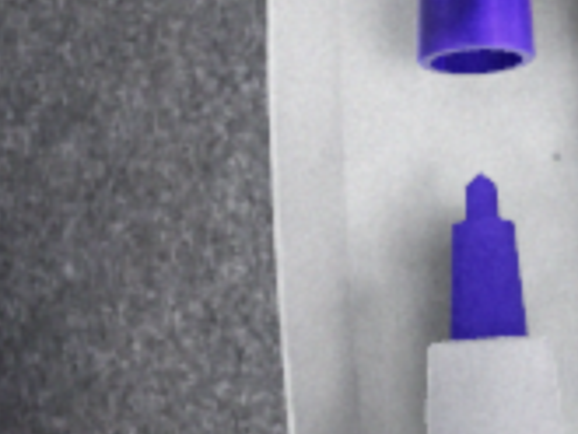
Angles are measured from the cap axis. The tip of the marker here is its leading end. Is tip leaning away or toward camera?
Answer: away
